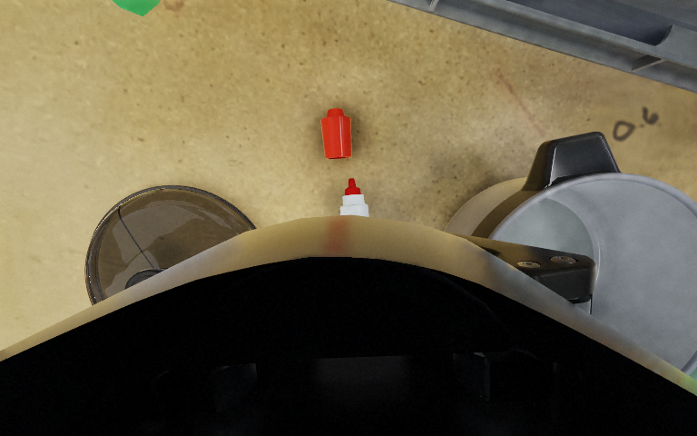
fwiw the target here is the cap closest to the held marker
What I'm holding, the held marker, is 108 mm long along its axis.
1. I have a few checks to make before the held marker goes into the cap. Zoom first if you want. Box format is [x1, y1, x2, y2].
[310, 120, 410, 220]
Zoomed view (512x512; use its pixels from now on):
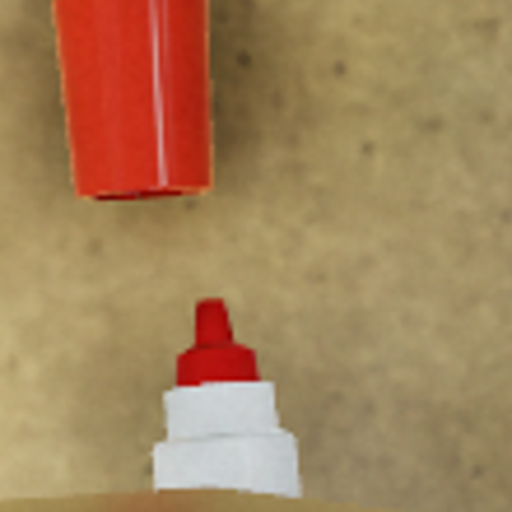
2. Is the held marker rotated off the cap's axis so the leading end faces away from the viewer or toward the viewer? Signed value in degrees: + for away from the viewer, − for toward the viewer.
8.5
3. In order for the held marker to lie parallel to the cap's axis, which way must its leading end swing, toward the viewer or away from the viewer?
toward
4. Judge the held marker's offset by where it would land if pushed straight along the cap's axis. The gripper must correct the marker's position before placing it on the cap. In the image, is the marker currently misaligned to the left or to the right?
To the right
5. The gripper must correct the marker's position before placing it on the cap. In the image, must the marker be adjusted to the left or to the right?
To the left
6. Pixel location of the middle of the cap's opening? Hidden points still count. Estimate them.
(144, 194)
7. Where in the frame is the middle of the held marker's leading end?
(210, 300)
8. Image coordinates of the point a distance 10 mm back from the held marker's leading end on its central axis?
(218, 387)
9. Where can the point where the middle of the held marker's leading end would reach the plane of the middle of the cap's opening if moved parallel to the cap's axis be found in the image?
(202, 186)
